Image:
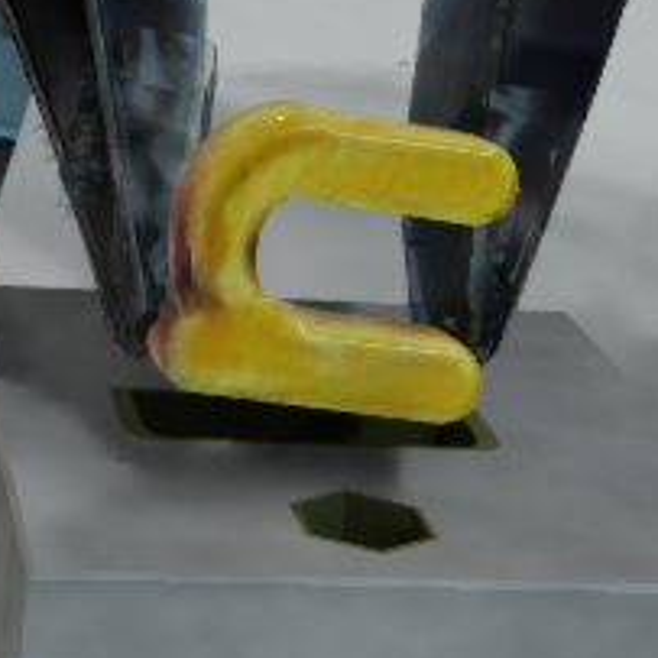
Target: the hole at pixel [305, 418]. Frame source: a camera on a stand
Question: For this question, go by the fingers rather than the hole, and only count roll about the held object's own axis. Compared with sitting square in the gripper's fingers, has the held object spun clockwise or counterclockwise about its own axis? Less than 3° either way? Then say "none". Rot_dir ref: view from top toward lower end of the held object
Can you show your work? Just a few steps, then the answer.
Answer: Across its lower end, its midline runs from [153, 381] to [458, 422]
Square in the fingers, that would run from [153, 382] to [458, 422]
So it's rolled about 0°
Answer: none
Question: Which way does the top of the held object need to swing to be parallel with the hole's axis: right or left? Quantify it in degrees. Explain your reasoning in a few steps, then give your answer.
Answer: Lower end at [307, 402]
20 mm back along its center line: [357, 132]
If it were straight, that would be at [341, 137]
The difference has a component of 15.6 px right
At about 14.12 px/mm, that's 15.6 / 14.12 = 1.1 mm
Its top leans asin(1.1 / 20) = 3° that way, so its lower end points left
Answer: left, 3°
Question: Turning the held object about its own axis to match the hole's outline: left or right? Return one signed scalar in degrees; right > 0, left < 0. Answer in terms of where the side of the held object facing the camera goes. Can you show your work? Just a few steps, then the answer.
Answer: Across its lower end, its midline runs from [153, 381] to [458, 422]
Matched to the hole, that would run from [153, 382] to [457, 422]
So it's rolled about 1° left
Answer: 1
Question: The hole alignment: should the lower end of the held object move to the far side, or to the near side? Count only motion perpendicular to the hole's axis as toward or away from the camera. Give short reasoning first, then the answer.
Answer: Lower end at [307, 402], hole at [305, 418]
Gap along the axis ≈ 6.7 mm
Pushed straight in, it lands at [297, 486]
Its miss has a component of 68.1 px to the near side
Scale that way ≈ 4.63 px/mm
Offset = 68.1 / 4.63 = 14.7 mm
Answer: far side
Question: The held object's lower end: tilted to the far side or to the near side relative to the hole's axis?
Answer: near side
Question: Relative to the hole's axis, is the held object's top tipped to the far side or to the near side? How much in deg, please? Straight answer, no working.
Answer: far side, 9°
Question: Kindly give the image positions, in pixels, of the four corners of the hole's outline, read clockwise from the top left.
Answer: [128, 389], [451, 402], [485, 448], [147, 436]
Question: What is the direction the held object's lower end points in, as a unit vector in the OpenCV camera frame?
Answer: [-0.17, 0.96, 0.22]
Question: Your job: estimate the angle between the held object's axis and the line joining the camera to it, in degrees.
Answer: 79°
